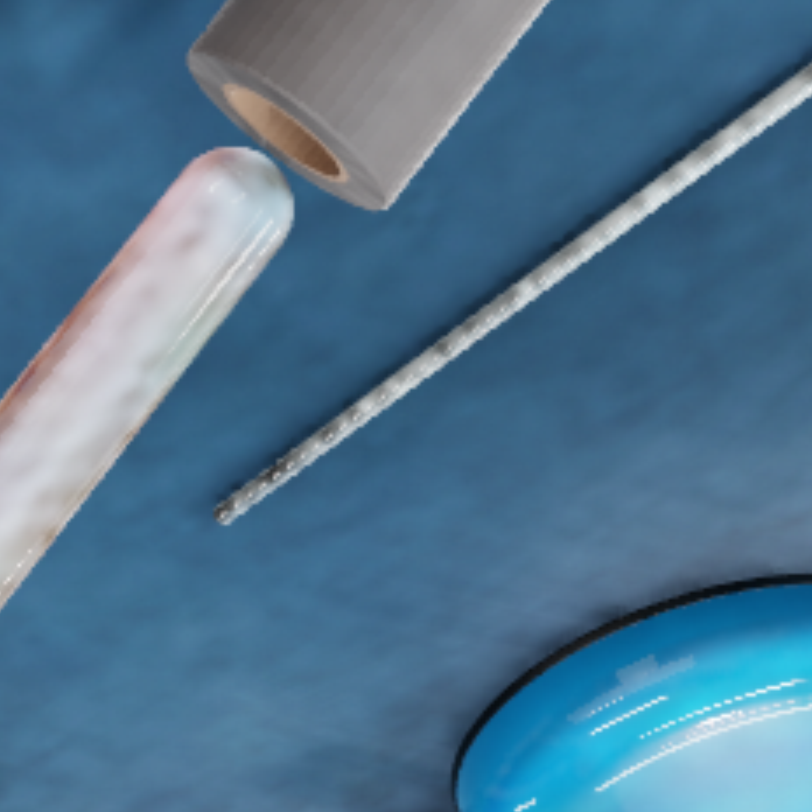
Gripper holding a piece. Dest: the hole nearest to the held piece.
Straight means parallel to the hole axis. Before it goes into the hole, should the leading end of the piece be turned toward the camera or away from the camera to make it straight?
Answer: toward
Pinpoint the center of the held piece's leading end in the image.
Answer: [268, 162]
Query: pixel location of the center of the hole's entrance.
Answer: [284, 134]
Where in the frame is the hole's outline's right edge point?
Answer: [339, 175]
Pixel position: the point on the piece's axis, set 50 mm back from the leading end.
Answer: [17, 481]
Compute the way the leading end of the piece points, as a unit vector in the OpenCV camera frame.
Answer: [0.61, -0.78, 0.12]
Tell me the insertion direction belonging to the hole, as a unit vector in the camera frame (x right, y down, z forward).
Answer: [0.61, -0.79, -0.03]
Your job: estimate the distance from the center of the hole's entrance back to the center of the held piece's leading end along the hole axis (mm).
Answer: 4.5 mm
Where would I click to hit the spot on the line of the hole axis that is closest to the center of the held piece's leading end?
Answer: [262, 162]
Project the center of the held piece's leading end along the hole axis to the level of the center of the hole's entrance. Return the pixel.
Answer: [290, 133]
